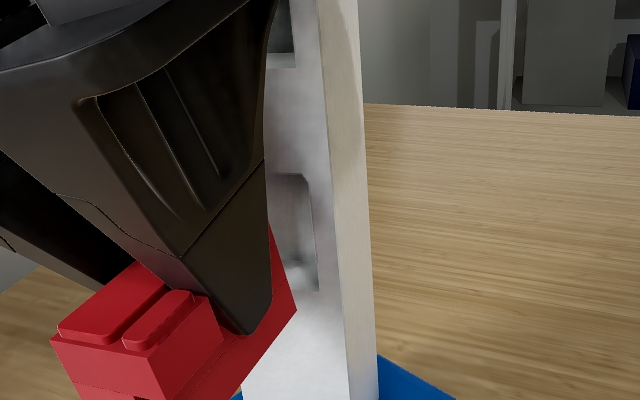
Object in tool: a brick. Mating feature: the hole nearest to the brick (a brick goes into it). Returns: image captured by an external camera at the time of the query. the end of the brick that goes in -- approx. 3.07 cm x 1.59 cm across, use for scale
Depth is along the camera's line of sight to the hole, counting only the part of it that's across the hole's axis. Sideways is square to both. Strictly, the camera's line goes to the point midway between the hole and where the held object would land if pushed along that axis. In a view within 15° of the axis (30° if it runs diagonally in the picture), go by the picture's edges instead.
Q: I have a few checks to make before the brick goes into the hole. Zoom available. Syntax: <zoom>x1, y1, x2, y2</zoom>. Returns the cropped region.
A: <zoom>10, 60, 350, 400</zoom>
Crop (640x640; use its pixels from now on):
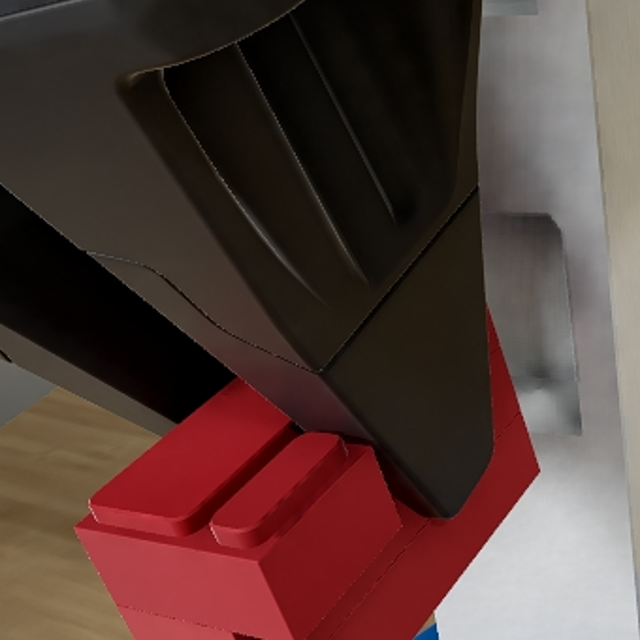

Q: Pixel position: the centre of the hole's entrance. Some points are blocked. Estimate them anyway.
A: (502, 326)

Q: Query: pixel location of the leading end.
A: (457, 368)

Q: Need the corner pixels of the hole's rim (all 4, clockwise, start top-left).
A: (416, 208), (559, 213), (583, 436), (453, 424)

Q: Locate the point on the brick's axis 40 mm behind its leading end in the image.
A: (243, 590)

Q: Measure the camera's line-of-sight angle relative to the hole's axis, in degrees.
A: 37°

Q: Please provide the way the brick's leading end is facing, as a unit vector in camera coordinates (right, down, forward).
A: [0.44, -0.48, 0.76]

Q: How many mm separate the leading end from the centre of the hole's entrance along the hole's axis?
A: 10.5 mm

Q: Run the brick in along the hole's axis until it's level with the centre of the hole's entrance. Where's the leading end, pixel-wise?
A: (484, 325)

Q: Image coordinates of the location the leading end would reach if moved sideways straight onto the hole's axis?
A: (476, 369)

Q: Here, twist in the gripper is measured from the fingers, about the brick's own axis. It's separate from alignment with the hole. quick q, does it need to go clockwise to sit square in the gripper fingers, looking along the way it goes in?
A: no

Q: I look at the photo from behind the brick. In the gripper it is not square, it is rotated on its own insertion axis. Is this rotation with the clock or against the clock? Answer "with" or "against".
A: with

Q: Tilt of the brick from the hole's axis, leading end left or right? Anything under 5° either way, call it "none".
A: Right

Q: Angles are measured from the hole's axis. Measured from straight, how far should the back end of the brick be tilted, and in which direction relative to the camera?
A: 8°, toward the camera

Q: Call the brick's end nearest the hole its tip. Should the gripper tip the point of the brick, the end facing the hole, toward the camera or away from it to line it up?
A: Away from it

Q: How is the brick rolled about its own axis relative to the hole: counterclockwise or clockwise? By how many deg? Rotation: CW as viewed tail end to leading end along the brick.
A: Counterclockwise, 9°

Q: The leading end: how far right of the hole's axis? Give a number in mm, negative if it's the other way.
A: -2.2

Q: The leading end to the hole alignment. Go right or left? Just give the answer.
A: Right

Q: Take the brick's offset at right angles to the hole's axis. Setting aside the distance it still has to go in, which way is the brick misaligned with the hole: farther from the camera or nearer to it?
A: Farther
